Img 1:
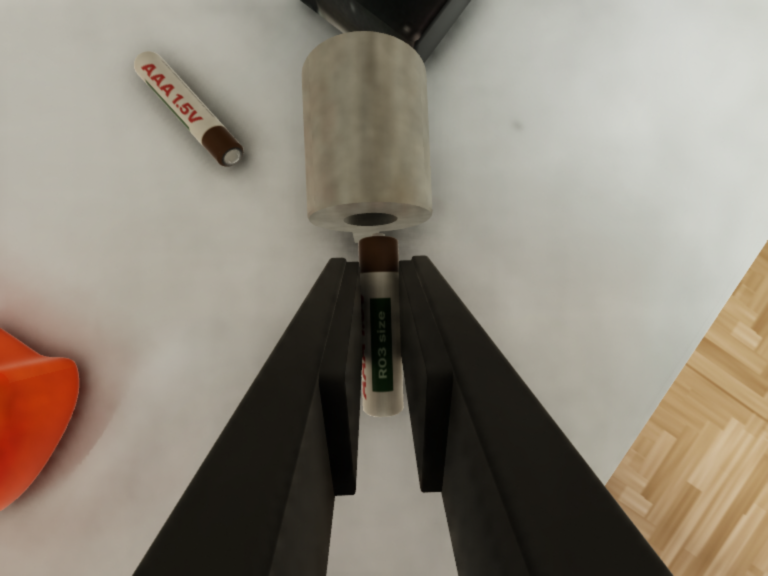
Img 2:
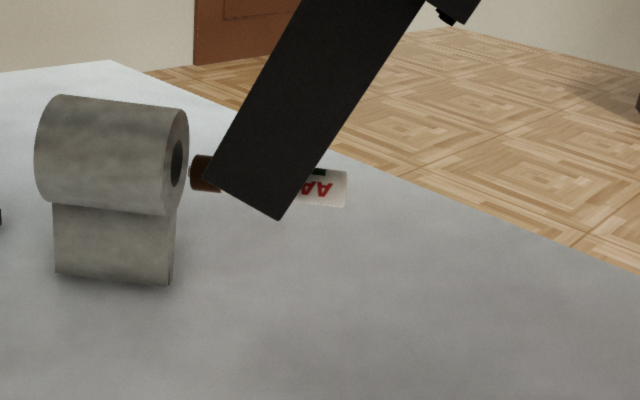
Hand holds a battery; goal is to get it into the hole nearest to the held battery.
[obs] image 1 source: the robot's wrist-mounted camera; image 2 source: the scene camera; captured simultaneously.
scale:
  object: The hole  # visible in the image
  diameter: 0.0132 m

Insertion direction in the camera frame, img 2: [-0.99, -0.12, 0.01]
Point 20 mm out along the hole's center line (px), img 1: [374, 301]
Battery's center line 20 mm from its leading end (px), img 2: [259, 179]
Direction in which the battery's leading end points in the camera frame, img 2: [-0.99, -0.11, 0.03]
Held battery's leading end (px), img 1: [378, 234]

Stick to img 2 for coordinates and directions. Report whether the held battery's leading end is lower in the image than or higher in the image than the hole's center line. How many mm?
2 mm lower

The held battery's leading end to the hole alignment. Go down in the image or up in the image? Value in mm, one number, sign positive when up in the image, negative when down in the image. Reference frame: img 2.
2

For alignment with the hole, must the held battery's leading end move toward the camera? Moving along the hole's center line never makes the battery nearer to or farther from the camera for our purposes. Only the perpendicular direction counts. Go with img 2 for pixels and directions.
Yes

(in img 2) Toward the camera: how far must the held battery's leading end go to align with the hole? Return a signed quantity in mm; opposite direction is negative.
3
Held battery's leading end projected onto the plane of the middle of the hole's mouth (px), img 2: [178, 170]
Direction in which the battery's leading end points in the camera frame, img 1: [-0.03, -1.00, 0.03]
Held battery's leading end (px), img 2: [189, 171]
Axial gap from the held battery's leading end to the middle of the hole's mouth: 3 mm

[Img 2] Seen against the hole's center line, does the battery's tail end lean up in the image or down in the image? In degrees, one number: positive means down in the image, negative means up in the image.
-1

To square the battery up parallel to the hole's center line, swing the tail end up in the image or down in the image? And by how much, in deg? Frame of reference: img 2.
1 degree down
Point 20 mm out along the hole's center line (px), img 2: [248, 172]
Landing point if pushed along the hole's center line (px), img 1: [377, 222]
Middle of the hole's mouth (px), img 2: [176, 163]
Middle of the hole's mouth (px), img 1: [370, 220]

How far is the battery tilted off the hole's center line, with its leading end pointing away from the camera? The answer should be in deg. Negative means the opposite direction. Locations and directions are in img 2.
1

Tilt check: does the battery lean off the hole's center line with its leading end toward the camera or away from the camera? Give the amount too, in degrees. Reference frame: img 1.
1 degree away

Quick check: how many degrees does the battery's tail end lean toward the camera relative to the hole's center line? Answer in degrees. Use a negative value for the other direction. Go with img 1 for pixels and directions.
1
